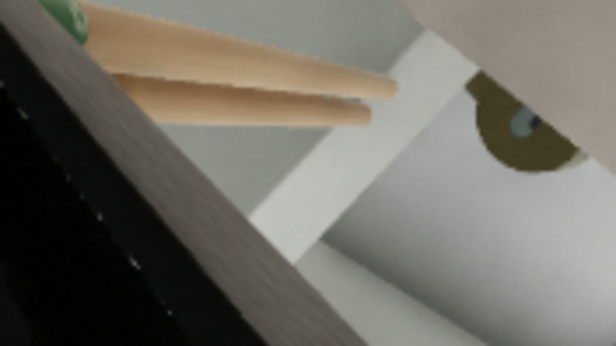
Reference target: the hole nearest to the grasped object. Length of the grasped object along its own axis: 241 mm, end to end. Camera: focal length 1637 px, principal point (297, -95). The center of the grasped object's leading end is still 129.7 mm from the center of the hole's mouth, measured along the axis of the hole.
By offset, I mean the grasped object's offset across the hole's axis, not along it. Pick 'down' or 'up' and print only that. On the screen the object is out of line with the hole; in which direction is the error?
up
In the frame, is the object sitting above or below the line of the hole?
Above
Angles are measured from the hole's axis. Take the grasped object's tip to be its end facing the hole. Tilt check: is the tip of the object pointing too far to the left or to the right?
left
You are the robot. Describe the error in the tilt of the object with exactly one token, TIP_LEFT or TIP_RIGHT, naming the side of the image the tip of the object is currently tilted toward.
TIP_LEFT
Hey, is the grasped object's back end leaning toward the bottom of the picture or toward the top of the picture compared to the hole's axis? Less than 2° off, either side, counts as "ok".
ok
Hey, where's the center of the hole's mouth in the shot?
(531, 115)
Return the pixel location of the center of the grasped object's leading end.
(374, 101)
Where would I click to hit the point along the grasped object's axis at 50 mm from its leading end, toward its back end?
(313, 93)
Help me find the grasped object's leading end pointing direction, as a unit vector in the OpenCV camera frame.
[0.25, 0.14, 0.96]
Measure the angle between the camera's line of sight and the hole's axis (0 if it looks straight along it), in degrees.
10.0°
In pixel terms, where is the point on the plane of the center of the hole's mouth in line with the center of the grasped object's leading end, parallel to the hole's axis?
(501, 109)
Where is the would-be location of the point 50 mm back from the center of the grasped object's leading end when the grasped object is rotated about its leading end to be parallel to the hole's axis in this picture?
(295, 96)
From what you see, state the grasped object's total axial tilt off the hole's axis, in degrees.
3.7°
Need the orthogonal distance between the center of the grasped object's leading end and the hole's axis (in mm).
8.4 mm
